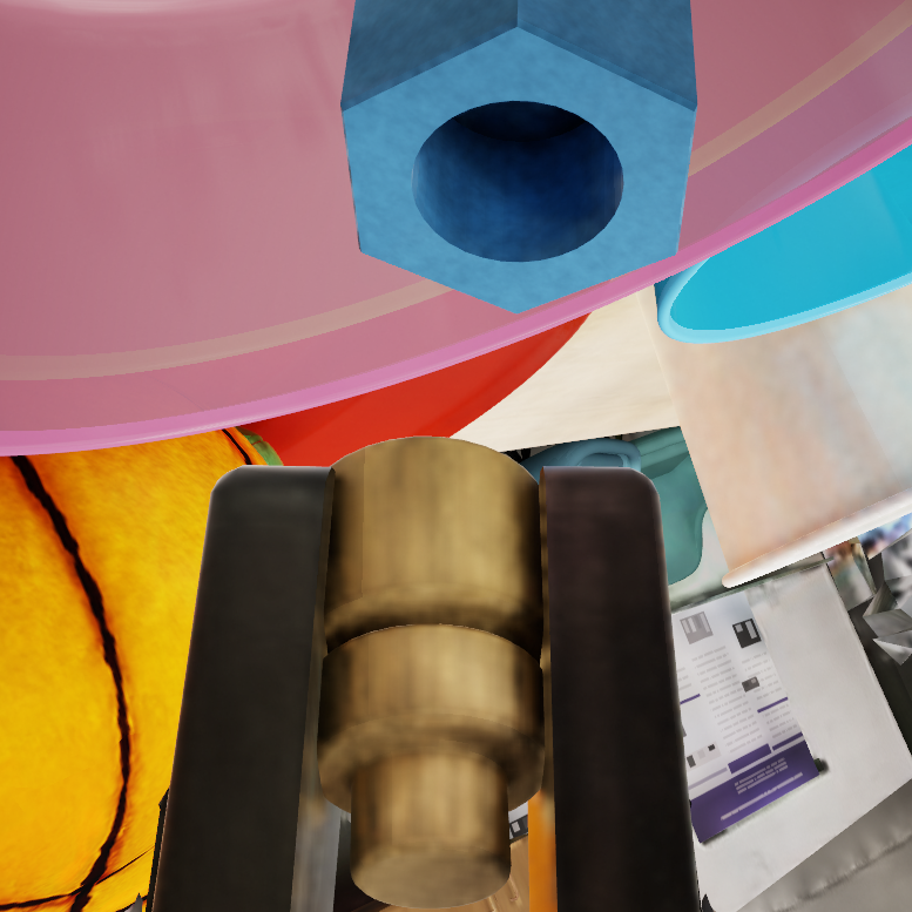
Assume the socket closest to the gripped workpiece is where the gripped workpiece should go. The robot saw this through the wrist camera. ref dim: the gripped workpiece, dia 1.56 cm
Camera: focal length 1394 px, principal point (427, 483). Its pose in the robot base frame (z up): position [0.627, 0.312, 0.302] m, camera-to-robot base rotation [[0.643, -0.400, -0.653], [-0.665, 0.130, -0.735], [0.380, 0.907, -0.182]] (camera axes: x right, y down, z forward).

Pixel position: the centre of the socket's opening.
(516, 186)
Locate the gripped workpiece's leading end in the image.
(425, 512)
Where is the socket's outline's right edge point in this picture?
(625, 191)
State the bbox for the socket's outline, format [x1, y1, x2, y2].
[411, 101, 622, 261]
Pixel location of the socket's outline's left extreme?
(409, 181)
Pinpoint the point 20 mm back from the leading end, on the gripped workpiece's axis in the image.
(427, 806)
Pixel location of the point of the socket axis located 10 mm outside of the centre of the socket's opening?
(513, 282)
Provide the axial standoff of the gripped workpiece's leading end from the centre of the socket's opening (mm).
32.3 mm
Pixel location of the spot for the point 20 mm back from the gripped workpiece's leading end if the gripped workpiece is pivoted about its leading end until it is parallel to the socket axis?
(402, 816)
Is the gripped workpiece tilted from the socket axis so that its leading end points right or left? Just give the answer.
left
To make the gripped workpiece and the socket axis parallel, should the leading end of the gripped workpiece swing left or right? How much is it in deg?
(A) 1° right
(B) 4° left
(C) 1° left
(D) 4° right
D
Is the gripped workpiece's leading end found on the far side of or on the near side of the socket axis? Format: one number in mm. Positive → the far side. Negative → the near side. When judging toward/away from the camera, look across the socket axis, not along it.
-2.6
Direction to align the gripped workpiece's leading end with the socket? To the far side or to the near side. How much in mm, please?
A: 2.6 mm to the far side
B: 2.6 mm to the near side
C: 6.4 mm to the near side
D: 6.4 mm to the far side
A
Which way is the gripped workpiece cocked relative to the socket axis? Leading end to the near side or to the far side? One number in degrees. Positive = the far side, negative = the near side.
4
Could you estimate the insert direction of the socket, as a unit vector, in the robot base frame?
[0.00, -0.56, -0.83]
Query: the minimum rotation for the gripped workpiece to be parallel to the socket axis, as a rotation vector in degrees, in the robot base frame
[0, -5, 3]
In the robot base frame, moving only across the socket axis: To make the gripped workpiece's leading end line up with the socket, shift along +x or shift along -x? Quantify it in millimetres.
+x, 1.2 mm
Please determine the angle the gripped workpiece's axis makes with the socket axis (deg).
6°
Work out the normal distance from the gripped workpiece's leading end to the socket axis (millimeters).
5.7 mm
